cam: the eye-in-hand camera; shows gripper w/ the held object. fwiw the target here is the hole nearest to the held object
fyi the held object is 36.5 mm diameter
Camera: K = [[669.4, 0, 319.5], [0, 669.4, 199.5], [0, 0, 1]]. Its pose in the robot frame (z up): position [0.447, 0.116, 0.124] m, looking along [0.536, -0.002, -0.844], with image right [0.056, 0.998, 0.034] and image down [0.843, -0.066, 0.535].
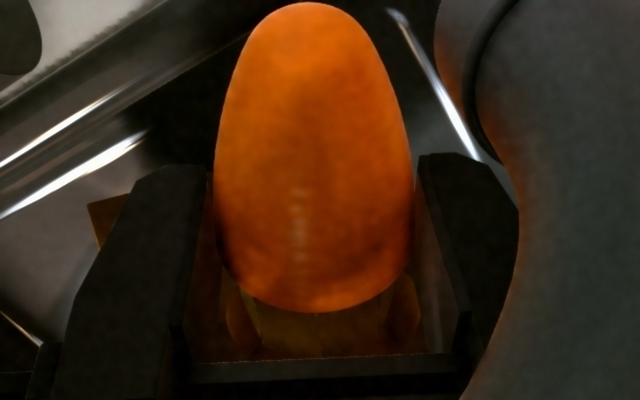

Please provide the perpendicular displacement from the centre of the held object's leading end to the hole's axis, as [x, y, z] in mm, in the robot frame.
[0.0, 0.9, -3.0]

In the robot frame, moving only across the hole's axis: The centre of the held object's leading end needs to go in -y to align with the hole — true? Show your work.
Move right ≈ 0.9 mm, along [0.00, 1.00, -0.01]
Move away from the camera ≈ 3.0 mm, along [0.00, -0.01, -1.00]
y: 0.9 × 1.0 + 3.0 × -0.01 = 0.9 mm
So: no

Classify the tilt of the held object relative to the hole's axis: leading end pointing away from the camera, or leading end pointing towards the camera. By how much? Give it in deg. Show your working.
If it were straight, the held object would be seen about 49° from end-on
It's seen about 34° from end-on
Its tail end leans 49 - 34 = 15° towards the camera, so its leading end points away from the camera
So: away, 15 degrees

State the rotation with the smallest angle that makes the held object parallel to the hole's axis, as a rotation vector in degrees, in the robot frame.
[0, -15, 1]

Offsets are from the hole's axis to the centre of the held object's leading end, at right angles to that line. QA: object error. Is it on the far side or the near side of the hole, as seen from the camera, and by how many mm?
Near side, 3.0 mm

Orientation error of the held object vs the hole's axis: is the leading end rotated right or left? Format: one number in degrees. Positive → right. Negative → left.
-1

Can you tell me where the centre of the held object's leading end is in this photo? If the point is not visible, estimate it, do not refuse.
(318, 296)

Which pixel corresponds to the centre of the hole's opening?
(323, 303)

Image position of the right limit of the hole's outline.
(420, 296)

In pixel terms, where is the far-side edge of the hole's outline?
(319, 245)

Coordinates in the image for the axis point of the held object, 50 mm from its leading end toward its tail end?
(311, 111)

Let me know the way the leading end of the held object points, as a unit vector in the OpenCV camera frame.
[0.02, 0.67, 0.74]

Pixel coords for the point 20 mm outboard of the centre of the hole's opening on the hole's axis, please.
(318, 227)

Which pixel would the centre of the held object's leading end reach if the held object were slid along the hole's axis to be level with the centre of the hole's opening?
(319, 312)
